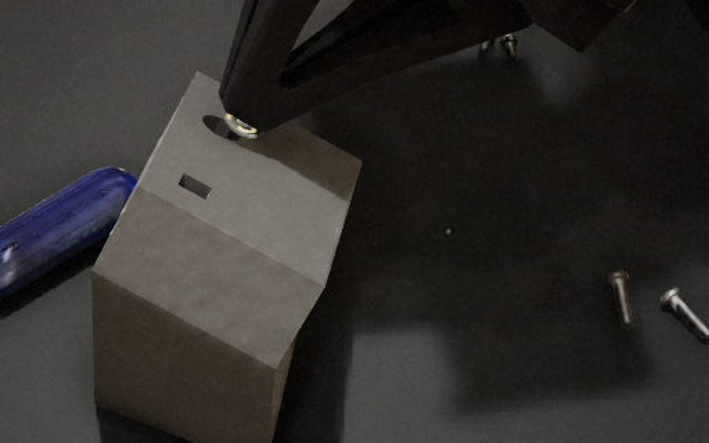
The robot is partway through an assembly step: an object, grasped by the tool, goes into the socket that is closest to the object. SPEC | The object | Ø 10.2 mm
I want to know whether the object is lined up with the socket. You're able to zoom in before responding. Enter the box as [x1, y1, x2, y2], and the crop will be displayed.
[180, 50, 320, 190]
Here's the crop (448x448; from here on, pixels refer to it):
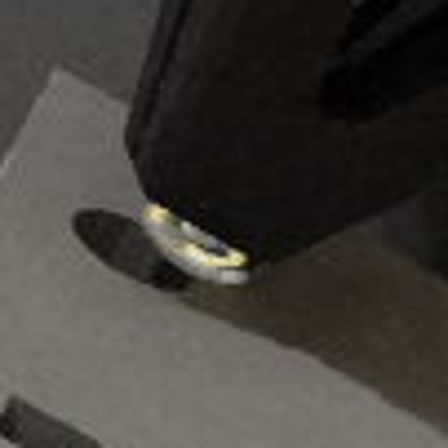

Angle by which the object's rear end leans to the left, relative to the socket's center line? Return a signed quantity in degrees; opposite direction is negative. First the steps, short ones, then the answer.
Leading end at (191, 256)
10 mm back along its center line: (249, 153)
If it were straight, that would be at (249, 153)
The difference has a component of 0.1 px to the right
At about 12.74 px/mm, that's 0.1 / 12.74 = 0.0 mm
Its rear end leans asin(0.0 / 10) = 0° that way
Final answer: 0
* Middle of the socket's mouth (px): (134, 250)
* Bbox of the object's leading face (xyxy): [134, 218, 247, 293]
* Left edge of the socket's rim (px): (72, 215)
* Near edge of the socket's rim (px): (120, 273)
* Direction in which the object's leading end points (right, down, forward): [-0.47, 0.79, 0.39]
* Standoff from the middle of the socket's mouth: 2.4 mm
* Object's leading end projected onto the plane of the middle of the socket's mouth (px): (177, 280)
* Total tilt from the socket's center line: 0 degrees
